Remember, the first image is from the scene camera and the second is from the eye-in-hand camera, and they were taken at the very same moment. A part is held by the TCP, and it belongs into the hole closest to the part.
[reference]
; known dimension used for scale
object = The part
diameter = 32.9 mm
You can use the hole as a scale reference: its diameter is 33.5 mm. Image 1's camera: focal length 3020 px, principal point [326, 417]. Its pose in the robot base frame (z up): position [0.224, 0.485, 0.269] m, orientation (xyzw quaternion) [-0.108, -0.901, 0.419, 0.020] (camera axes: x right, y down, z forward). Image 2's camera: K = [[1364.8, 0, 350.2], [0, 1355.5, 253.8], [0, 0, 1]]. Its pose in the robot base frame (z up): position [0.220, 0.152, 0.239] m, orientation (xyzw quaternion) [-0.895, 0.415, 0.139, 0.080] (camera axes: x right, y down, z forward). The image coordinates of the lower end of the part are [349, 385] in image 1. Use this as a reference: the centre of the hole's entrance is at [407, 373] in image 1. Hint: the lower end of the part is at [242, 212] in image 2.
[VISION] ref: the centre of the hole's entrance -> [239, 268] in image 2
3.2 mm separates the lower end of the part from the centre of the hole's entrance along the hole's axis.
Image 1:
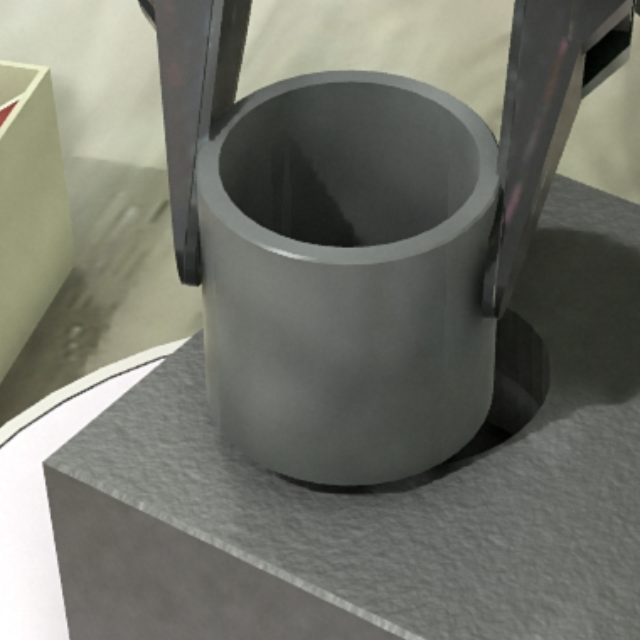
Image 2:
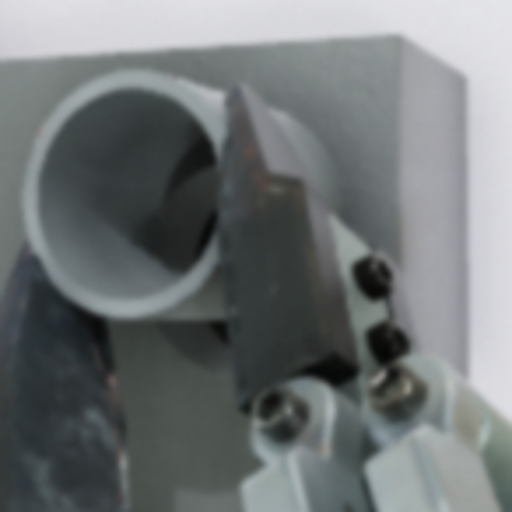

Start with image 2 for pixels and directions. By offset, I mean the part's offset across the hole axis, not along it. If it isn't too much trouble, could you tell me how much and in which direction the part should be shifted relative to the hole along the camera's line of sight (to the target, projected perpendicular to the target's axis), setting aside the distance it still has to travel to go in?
1 mm away from the camera
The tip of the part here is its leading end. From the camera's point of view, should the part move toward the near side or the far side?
Toward the far side.
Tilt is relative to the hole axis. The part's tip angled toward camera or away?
toward
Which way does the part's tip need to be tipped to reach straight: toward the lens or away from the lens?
Away from the lens, by 4°.
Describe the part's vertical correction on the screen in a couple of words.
Move it down
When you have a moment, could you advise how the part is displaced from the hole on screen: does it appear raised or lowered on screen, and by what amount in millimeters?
Raised, 9 mm
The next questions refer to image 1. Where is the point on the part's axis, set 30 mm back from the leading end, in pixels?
[349, 183]
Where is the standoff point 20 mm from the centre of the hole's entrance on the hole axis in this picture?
[400, 236]
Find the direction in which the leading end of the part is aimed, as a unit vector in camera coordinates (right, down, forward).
[0.01, 0.72, 0.69]
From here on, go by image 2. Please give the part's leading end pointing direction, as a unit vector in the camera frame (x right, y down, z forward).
[0.39, 0.05, 0.92]
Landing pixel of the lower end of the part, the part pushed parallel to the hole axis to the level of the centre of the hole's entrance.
[250, 213]
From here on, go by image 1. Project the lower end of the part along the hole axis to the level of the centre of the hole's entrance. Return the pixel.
[351, 406]
